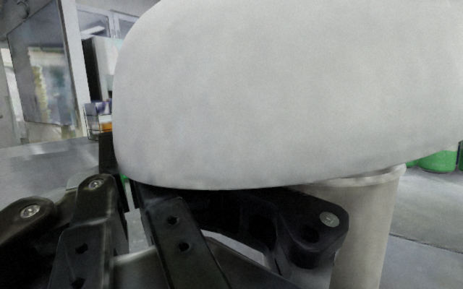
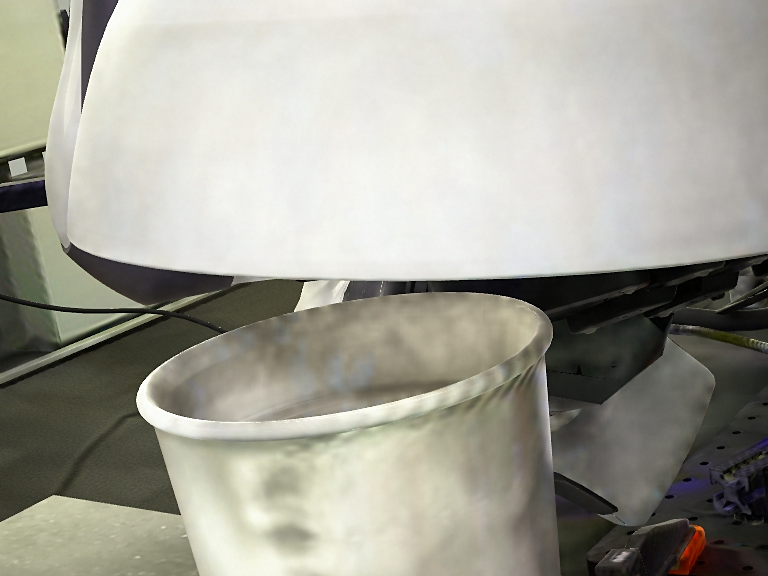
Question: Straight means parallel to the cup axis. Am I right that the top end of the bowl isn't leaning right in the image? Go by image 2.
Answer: No

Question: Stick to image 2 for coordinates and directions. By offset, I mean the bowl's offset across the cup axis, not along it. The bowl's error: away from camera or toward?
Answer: Away from the camera.

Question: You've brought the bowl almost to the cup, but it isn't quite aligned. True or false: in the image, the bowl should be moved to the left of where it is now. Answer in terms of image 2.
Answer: True

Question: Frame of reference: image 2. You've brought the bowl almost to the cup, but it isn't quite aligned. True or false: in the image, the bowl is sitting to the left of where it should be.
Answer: False

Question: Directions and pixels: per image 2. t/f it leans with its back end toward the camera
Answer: false
